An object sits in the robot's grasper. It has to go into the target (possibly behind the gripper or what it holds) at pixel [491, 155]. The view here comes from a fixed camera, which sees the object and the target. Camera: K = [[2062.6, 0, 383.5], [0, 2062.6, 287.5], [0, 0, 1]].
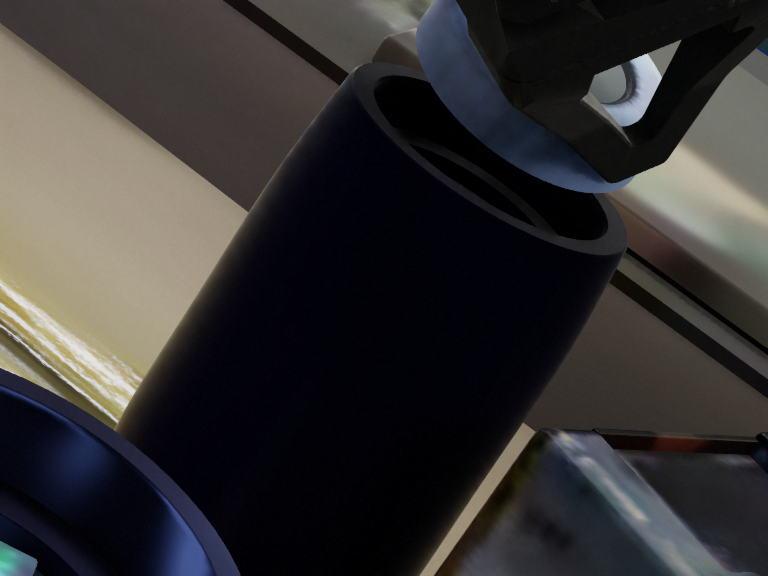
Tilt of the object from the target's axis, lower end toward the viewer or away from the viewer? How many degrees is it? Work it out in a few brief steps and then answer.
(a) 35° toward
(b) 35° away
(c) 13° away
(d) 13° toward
If it were straight, the object would be seen about 75° from end-on
It's seen about 62° from end-on
Its top leans 75 - 62 = 13° toward the viewer, so its lower end points away from the viewer
Final answer: c

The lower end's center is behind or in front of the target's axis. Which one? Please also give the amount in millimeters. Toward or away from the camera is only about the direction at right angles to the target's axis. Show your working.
Lower end at (529, 95), target at (491, 155)
Gap along the axis ≈ 15.8 mm
Pushed straight in, it lands at (492, 151)
Its miss has a component of 4.1 px away from the viewer
Scale that way ≈ 1.27 px/mm
Offset = 4.1 / 1.27 = 3.2 mm
Final answer: behind, 3.2 mm

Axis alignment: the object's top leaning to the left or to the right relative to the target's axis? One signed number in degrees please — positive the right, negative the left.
4
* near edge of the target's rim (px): (468, 190)
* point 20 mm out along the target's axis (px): (538, 83)
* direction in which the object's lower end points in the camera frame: [-0.50, 0.65, 0.57]
